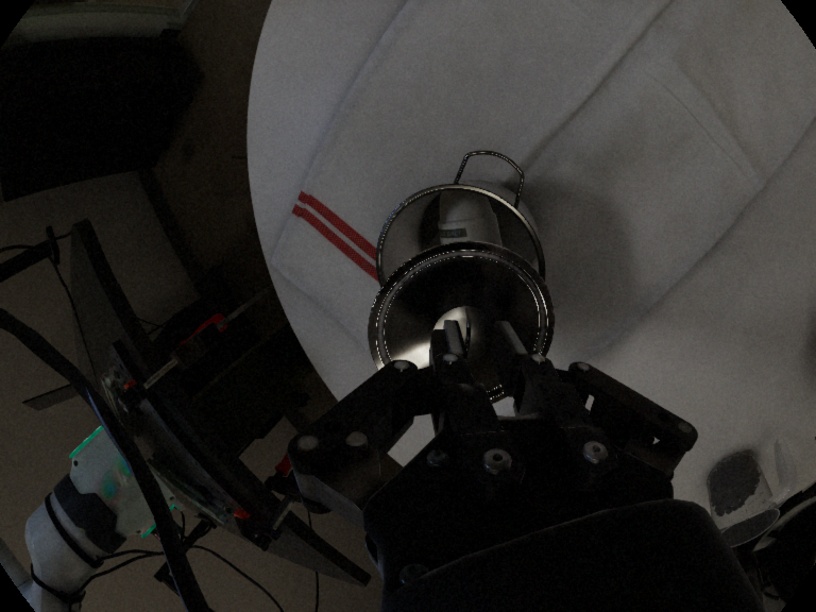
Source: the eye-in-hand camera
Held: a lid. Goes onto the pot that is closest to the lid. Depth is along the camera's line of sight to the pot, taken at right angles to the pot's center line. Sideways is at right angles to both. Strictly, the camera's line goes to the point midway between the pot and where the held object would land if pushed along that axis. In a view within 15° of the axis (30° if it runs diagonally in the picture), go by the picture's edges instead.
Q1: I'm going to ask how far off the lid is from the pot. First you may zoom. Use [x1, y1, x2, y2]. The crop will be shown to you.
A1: [290, 100, 640, 450]
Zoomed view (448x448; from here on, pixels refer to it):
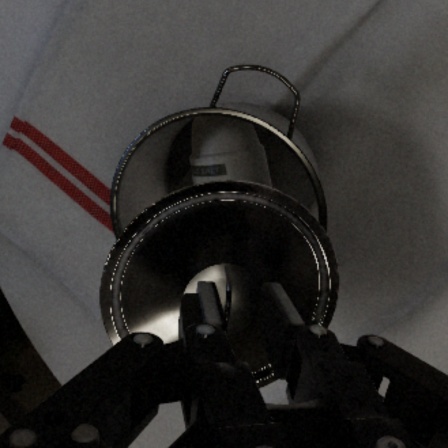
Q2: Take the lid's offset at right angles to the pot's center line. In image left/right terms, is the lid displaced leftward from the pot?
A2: No
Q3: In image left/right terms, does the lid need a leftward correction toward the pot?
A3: Yes
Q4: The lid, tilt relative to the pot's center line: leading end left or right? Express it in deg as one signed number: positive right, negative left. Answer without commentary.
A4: -17
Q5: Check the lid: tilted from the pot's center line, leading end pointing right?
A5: no
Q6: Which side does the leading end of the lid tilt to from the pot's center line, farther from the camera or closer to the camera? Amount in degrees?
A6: 12° farther
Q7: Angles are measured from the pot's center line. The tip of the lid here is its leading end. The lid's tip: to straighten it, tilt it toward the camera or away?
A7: Toward, by 12°.
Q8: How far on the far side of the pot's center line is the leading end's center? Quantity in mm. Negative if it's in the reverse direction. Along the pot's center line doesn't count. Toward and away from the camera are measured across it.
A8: +21.2
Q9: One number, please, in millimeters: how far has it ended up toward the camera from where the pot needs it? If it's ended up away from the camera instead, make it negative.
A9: -21.2 mm
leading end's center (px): (222, 299)
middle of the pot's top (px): (212, 221)
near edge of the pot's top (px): (261, 118)
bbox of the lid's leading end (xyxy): [116, 196, 322, 381]
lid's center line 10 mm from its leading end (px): (226, 310)
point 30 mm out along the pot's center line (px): (192, 251)
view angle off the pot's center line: 25°
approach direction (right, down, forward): [0.36, -0.44, 0.82]
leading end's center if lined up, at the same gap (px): (202, 236)
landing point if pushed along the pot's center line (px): (230, 280)
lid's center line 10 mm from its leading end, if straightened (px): (216, 311)
